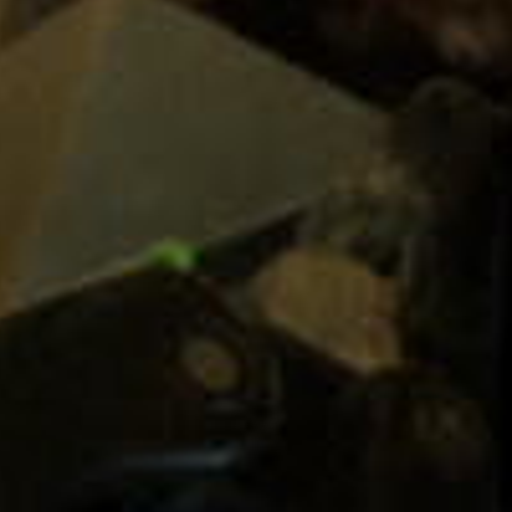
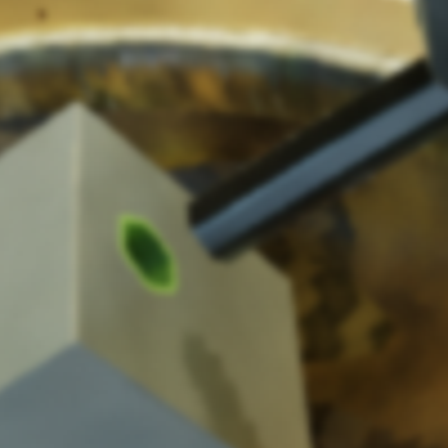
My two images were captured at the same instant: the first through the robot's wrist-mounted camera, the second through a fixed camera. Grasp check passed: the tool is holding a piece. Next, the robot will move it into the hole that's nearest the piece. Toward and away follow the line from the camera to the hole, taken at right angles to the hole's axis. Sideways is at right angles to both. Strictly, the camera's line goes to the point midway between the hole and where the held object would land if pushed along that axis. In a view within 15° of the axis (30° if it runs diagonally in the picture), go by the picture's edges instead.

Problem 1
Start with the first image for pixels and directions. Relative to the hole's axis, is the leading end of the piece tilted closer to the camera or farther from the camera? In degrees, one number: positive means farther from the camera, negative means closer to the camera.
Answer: 1
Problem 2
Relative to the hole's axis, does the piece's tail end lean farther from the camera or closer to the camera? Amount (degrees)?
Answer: closer, 1 degree
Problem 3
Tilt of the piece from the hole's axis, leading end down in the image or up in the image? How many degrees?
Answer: down, 1 degree
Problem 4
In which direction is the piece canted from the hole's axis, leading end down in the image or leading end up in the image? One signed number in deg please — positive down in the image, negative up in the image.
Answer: 1
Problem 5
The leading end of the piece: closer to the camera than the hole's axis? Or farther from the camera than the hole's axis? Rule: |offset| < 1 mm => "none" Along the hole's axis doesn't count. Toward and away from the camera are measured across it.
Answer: farther
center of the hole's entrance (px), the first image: [176, 288]
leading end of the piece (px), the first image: [225, 272]
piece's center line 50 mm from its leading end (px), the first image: [502, 167]
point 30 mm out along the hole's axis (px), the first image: [324, 237]
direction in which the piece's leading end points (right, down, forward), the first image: [-0.45, 0.22, 0.86]
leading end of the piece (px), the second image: [209, 232]
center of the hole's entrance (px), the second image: [148, 254]
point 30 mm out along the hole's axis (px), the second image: [369, 121]
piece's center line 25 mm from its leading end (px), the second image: [398, 116]
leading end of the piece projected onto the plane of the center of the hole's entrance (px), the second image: [154, 266]
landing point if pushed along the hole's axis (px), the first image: [188, 285]
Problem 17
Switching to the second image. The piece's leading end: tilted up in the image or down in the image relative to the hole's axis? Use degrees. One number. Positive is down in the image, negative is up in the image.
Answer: 1
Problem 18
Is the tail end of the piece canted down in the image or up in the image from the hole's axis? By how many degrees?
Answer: up, 1 degree
